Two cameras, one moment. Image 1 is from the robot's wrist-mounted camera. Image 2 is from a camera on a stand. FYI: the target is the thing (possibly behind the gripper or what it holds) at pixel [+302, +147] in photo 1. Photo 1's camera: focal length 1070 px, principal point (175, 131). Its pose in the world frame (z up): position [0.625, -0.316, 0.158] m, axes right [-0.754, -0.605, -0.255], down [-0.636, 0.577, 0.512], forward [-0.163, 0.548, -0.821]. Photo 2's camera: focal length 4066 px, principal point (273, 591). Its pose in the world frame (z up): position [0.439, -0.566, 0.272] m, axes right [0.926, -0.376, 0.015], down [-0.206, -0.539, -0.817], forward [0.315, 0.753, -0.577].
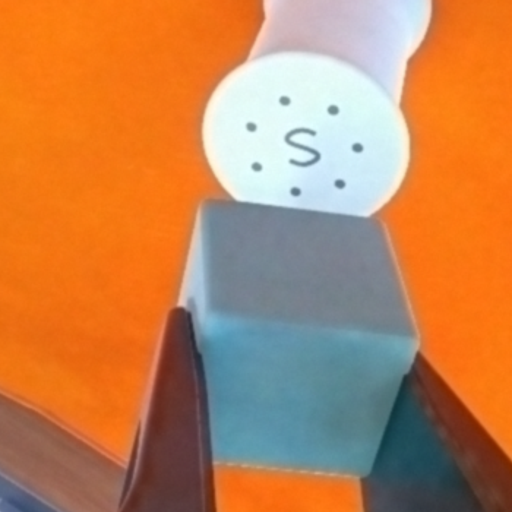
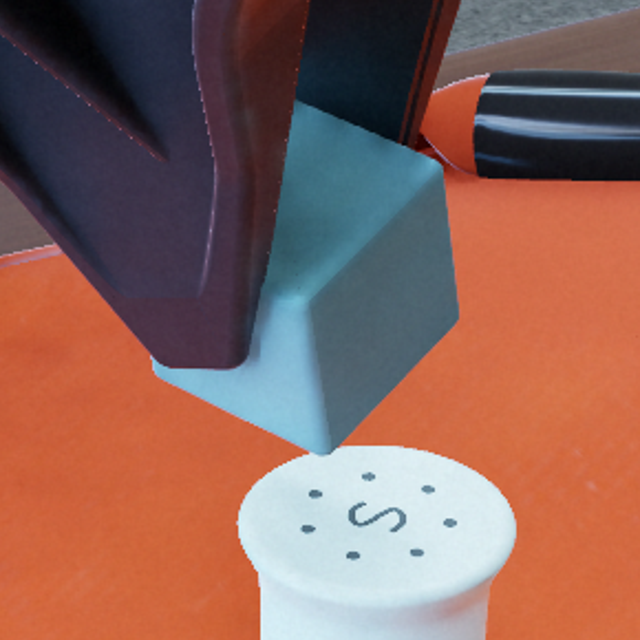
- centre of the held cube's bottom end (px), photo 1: (275, 274)
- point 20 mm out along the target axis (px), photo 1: (277, 231)
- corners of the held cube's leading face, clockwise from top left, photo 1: (200, 191), (386, 215), (342, 349), (170, 330)
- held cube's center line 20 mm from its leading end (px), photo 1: (291, 386)
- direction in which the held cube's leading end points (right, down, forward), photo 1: [-0.02, -0.53, 0.85]
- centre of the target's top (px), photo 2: (377, 516)
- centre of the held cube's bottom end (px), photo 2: (308, 349)
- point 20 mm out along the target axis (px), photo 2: (383, 355)
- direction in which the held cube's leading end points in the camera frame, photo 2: [0.12, 0.65, 0.75]
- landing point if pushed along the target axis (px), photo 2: (304, 491)
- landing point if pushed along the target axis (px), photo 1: (296, 198)
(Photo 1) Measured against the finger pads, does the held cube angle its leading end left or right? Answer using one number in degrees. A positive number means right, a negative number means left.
0
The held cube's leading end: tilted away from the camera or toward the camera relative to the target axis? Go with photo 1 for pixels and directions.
away
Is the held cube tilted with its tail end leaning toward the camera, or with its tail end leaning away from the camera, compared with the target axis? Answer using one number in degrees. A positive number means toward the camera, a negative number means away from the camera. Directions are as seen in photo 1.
3
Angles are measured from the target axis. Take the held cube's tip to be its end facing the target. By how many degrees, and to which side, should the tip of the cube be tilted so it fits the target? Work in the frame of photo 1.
15° to the right
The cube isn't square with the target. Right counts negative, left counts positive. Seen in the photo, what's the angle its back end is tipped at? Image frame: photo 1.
-15°
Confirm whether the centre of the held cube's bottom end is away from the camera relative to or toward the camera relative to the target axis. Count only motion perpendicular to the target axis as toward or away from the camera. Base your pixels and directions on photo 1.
away
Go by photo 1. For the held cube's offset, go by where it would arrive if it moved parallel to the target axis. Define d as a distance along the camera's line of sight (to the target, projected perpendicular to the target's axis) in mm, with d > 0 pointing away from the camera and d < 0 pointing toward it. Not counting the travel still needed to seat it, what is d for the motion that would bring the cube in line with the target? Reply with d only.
-8.7
